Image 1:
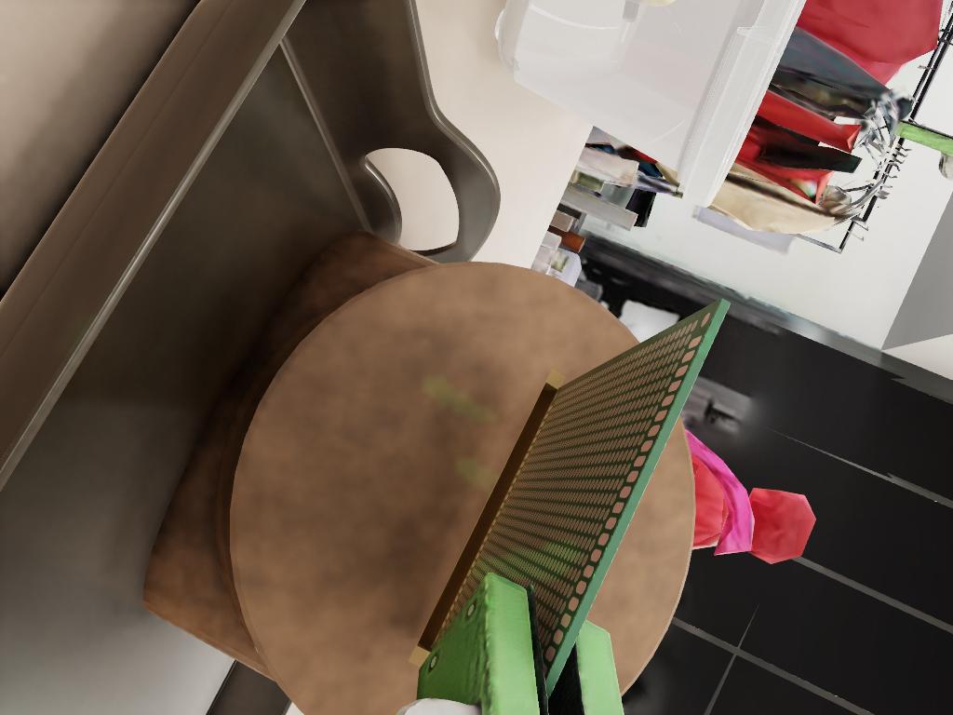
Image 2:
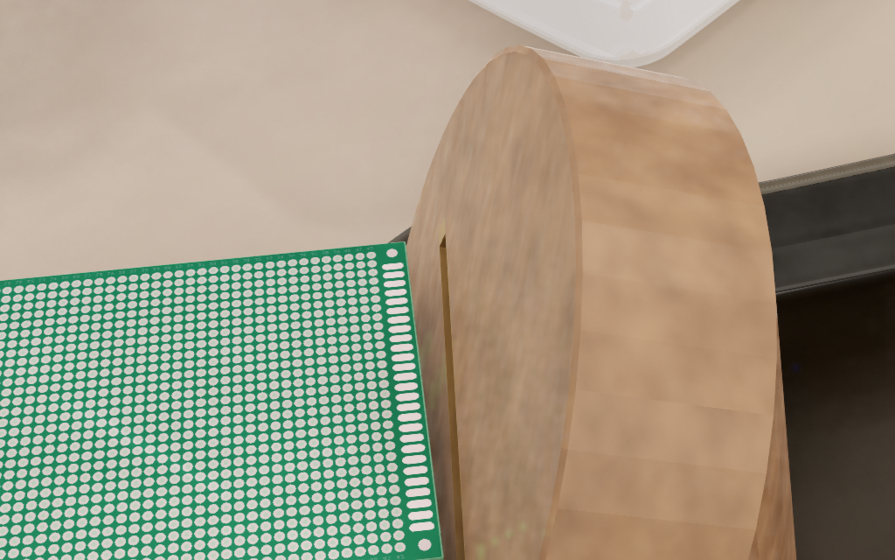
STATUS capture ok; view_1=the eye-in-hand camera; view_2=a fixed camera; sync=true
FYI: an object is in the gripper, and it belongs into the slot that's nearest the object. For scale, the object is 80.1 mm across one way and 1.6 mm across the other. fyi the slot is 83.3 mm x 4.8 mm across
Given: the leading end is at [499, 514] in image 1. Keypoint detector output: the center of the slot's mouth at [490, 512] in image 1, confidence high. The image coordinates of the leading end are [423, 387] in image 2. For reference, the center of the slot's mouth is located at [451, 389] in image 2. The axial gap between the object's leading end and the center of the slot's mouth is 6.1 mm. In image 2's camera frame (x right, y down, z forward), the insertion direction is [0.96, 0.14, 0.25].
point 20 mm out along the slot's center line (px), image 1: [521, 520]
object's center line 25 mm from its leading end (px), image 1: [512, 518]
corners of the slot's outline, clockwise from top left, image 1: [546, 382], [558, 390], [431, 652], [416, 645]
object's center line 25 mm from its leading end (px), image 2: [303, 399]
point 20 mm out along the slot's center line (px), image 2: [358, 377]
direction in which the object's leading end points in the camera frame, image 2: [0.99, -0.10, 0.06]
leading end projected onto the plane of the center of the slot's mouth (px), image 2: [450, 390]
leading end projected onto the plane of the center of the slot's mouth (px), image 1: [490, 512]

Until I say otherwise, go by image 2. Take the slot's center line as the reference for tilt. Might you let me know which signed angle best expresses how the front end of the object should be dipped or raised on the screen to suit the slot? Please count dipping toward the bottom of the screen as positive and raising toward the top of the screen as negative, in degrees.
+13°

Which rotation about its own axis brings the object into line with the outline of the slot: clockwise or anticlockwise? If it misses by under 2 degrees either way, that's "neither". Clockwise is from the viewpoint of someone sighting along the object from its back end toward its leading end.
neither

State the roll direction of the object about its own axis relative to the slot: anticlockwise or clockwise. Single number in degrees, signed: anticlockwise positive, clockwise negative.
1

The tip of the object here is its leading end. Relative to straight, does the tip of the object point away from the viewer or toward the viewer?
toward

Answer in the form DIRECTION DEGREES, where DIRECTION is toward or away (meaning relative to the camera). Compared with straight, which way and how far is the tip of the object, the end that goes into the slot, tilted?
toward 12
